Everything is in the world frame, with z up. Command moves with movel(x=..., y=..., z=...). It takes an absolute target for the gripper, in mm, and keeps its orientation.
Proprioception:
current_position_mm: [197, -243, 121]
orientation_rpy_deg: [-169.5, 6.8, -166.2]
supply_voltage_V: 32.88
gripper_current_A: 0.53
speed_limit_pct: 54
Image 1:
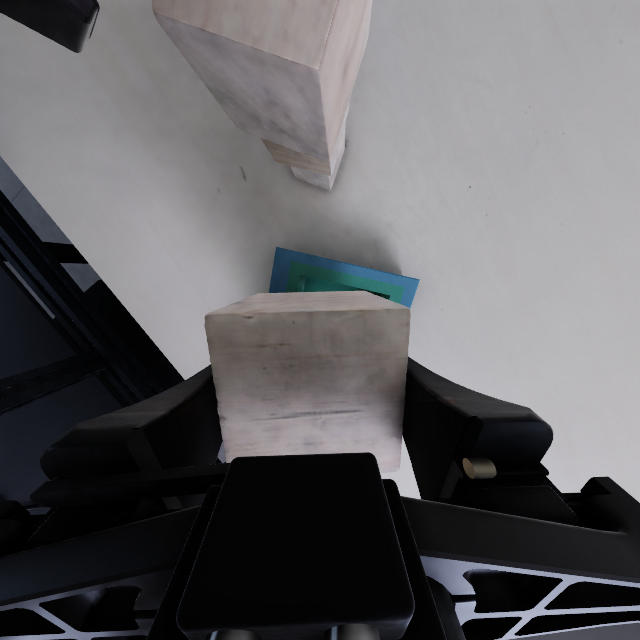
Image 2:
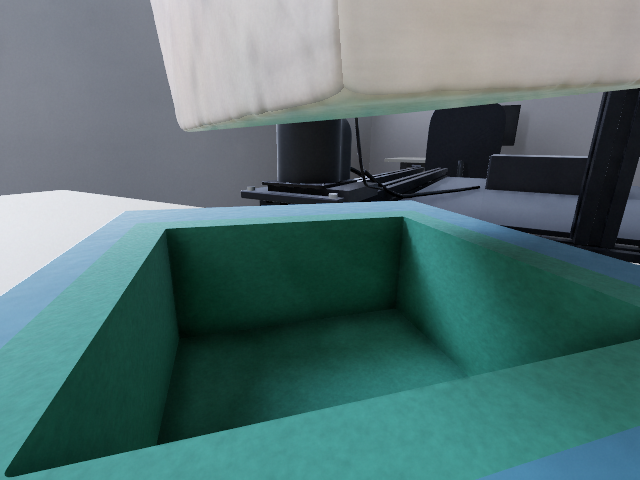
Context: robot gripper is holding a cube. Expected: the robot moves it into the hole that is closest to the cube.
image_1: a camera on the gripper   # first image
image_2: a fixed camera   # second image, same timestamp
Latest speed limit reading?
54%
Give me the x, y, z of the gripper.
[197, -243, 121]
